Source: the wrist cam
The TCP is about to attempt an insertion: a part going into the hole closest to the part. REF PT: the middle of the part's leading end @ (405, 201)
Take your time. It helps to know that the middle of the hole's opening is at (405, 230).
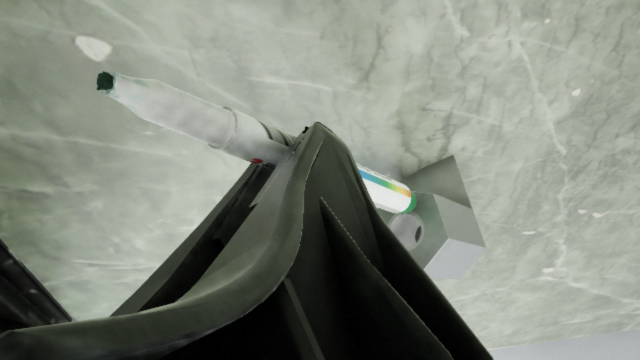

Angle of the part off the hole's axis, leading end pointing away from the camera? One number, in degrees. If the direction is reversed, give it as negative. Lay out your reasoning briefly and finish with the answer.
If it were straight, the part would be seen about 27° from end-on
It's seen about 26° from end-on
Its rear end leans 27 - 26 = 1° closer to the camera, so its leading end points farther from the camera
Answer: 1
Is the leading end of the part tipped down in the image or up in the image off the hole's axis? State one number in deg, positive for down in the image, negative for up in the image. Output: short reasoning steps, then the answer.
Leading end at (405, 201)
50 mm back along its center line: (336, 173)
If it were straight, that would be at (332, 176)
The difference has a component of 3.7 px up in the image
At about 3.36 px/mm, that's 3.7 / 3.36 = 1.1 mm
Its rear end leans asin(1.1 / 50) = 1° that way, so its leading end points down in the image
Answer: 1
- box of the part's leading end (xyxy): [394, 189, 417, 213]
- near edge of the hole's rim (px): (420, 235)
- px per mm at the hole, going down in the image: 2.7
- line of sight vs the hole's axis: 26°
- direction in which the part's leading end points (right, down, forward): [0.54, 0.20, 0.82]
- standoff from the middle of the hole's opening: 2.3 mm
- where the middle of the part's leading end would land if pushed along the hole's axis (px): (408, 202)
